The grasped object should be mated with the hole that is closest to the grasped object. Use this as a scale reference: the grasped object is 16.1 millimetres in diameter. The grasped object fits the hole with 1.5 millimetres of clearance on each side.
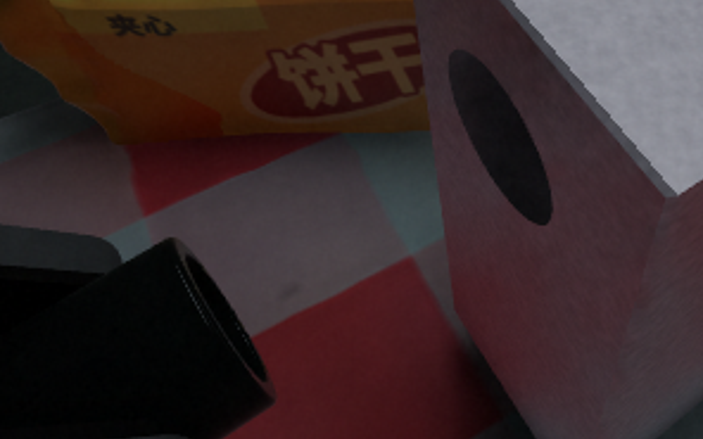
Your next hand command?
Tilt the grasped object's rear end 4° up in the image and 2° toward the camera, pivoting on its leading end. Shift the grasped object 2.7 mm up in the image and 1.4 mm toward the camera. Then slide it straight in.
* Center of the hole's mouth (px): [497, 138]
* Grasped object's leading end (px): [227, 317]
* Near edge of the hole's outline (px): [524, 122]
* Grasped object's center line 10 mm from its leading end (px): [93, 400]
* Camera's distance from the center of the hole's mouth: 8.0 cm
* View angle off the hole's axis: 74°
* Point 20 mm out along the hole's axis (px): [289, 247]
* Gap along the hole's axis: 26.3 mm
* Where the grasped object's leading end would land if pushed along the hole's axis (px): [506, 164]
